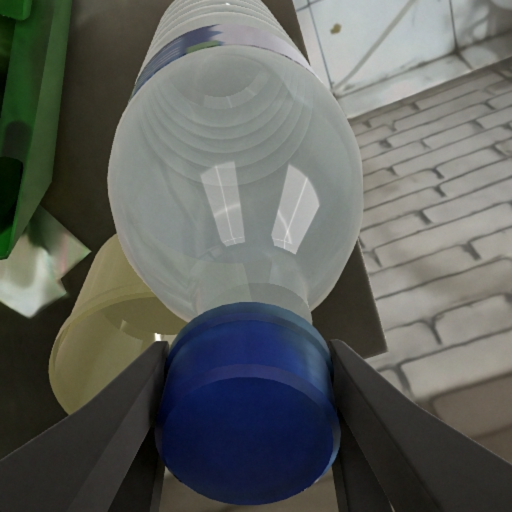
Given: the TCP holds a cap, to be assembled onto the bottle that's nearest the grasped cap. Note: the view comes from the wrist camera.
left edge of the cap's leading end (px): (166, 380)

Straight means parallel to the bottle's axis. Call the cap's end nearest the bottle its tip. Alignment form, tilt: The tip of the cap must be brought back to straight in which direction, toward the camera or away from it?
The tip must be brought back 8° toward the camera.

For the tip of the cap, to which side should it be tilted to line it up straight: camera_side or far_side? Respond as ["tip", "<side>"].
["tip", "camera_side"]
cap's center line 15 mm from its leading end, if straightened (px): (255, 432)
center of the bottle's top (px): (255, 329)
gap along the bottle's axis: 11.1 mm
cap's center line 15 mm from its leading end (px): (248, 425)
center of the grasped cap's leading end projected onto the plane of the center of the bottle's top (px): (245, 338)
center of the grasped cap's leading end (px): (249, 374)

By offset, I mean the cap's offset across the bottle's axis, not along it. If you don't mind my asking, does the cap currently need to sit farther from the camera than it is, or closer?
closer

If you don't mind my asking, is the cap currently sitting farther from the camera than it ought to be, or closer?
farther
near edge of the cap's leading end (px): (241, 301)

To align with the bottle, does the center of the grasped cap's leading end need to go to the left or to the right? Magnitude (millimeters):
2.6 mm right

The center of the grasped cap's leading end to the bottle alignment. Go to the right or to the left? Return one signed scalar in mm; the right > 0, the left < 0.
2.6
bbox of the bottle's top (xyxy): [197, 282, 312, 370]
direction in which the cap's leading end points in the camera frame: [0.01, -0.43, 0.90]
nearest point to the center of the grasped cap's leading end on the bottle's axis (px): (260, 364)

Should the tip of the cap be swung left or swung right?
It should be swung left.

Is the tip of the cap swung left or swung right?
It's swung right.
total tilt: 9°
